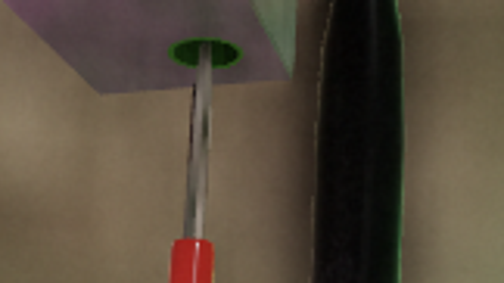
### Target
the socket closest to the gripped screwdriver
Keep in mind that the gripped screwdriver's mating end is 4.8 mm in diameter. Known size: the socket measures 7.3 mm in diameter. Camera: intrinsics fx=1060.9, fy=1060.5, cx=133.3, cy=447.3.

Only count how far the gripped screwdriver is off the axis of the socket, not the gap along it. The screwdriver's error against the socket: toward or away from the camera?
Toward
